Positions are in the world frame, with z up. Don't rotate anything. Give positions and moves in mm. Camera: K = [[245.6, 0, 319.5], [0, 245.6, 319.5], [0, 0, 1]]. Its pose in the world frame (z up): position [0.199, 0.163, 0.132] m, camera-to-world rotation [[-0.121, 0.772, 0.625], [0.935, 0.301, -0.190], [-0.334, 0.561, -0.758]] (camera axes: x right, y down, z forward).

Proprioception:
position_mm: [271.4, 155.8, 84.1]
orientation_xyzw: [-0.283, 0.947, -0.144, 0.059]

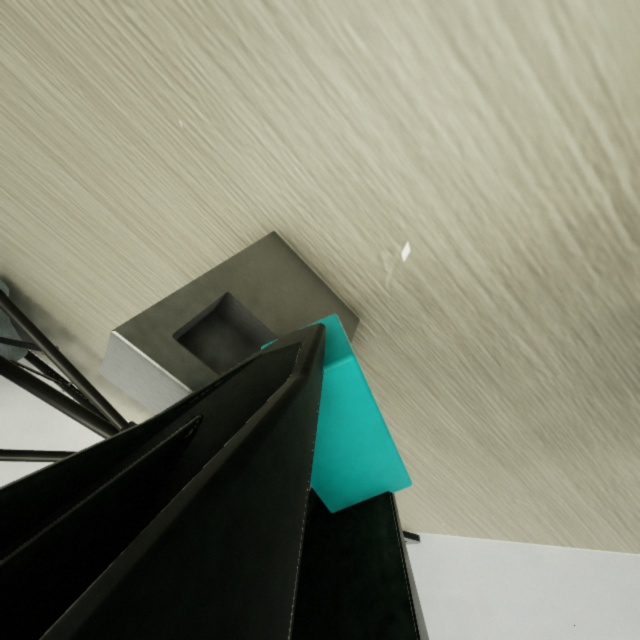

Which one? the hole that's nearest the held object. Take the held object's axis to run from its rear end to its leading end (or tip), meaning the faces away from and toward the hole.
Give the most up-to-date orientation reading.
[-0.283, 0.947, -0.144, 0.059]
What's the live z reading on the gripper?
84.1
